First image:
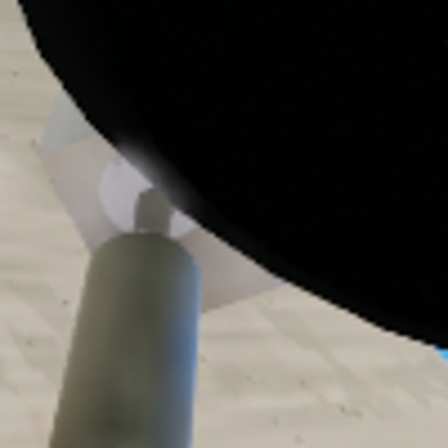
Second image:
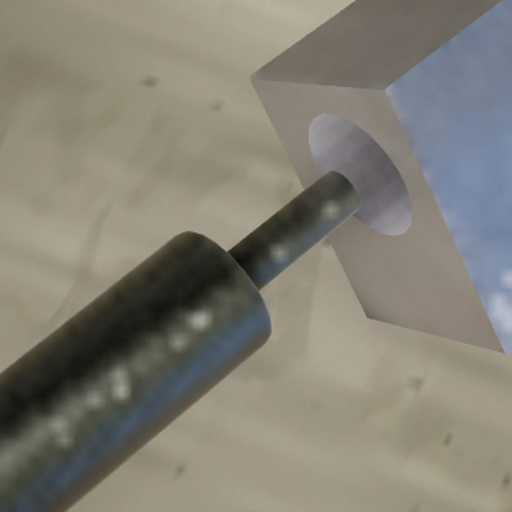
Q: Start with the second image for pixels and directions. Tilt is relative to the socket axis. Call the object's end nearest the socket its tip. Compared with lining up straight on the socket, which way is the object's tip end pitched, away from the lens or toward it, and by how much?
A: Toward the lens, 4°

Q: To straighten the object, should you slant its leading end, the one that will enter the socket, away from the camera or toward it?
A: away
